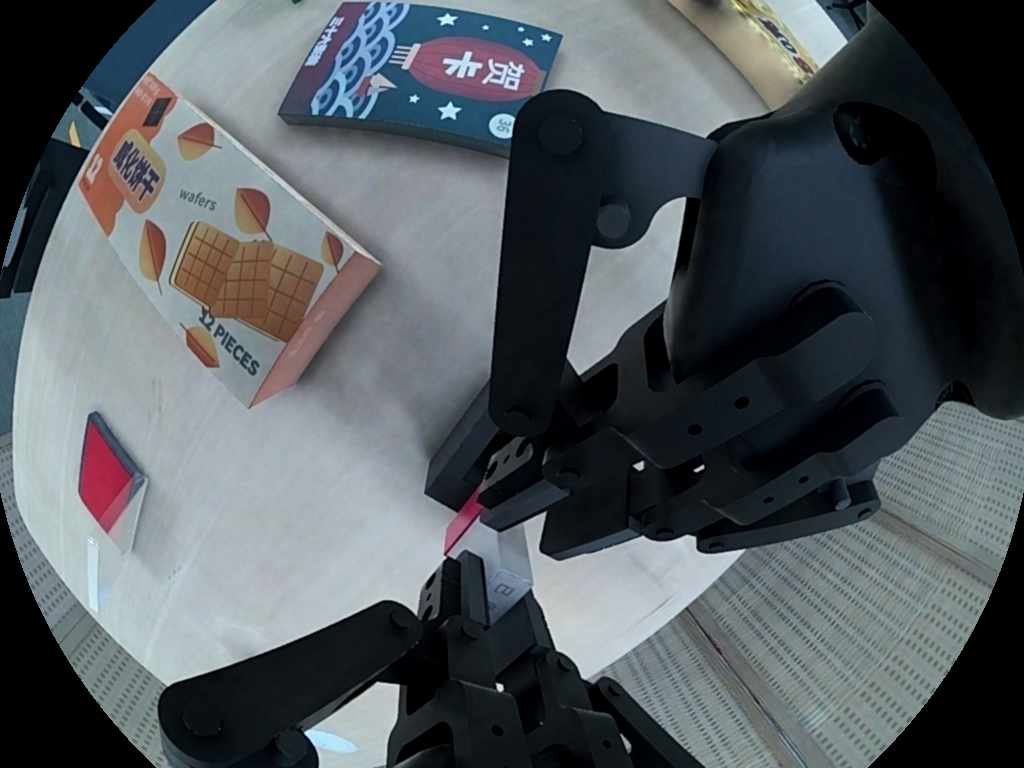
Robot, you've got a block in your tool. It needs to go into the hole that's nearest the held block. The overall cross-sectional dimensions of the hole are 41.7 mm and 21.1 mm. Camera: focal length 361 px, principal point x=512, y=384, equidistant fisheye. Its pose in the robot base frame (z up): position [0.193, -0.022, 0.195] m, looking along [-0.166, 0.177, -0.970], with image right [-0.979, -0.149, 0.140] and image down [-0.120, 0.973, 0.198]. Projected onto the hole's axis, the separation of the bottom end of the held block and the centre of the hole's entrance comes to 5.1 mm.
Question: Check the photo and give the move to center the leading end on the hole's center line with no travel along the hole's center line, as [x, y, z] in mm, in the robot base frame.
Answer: [-7.7, -26.8, 0.0]
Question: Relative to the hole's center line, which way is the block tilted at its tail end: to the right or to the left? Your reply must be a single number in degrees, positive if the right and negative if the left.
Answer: -2
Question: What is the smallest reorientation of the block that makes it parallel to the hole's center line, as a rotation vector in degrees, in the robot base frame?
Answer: [-1, -3, 0]
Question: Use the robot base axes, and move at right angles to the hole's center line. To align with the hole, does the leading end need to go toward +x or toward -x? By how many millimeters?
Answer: -x, 7.7 mm
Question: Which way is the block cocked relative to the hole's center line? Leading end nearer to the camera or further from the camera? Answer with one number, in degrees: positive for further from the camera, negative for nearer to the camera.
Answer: 1
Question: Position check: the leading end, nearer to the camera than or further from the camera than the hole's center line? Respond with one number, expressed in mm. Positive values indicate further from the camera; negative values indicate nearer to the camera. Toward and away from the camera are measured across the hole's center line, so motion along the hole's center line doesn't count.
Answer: 23.2
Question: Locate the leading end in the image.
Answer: x=482, y=510
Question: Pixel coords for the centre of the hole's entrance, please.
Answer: x=504, y=457
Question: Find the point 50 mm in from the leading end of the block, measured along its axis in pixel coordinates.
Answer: x=486, y=578
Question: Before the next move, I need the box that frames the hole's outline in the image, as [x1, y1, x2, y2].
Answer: [461, 410, 549, 500]
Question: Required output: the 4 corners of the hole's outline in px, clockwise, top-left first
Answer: x=513, y=410, x=549, y=434, x=497, y=500, x=461, y=479
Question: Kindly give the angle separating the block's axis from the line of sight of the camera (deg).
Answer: 31 degrees
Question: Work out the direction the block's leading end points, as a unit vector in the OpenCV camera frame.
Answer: [-0.10, -0.18, 0.98]
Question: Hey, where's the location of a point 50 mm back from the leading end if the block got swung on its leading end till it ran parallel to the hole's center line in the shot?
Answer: x=492, y=579
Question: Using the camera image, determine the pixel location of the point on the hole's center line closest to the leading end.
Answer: x=506, y=461
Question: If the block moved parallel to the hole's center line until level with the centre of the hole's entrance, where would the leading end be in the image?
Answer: x=481, y=505
